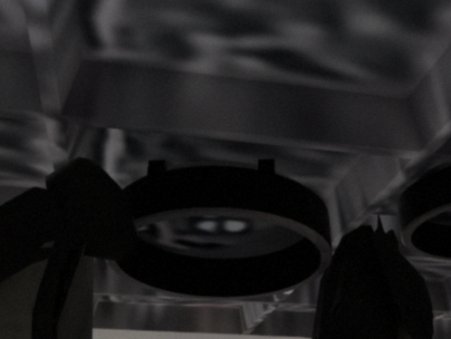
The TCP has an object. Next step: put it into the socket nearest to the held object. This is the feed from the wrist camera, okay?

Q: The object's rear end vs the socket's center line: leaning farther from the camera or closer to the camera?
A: closer
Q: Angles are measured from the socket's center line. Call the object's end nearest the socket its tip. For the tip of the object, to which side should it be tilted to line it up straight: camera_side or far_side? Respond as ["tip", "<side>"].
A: ["tip", "camera_side"]
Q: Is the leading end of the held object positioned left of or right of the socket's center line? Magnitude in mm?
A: 0.5 mm left
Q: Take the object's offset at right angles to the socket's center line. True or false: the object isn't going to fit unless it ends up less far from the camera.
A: False
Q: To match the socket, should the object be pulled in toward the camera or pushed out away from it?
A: Pushed out
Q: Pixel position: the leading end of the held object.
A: (219, 210)
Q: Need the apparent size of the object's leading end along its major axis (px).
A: 203
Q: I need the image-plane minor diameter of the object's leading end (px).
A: 95
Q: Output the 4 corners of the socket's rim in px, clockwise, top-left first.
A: (62, 122), (413, 158), (323, 249), (77, 232)
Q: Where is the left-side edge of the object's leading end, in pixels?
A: (118, 207)
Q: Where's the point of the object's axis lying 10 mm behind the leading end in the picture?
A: (218, 253)
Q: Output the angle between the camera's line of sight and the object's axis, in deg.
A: 63
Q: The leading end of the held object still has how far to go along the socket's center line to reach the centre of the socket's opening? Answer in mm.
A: 3.5 mm
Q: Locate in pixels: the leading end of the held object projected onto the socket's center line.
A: (222, 215)
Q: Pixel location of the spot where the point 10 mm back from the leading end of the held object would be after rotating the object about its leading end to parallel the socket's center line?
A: (218, 254)
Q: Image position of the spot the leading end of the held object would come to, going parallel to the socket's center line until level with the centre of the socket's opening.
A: (220, 195)
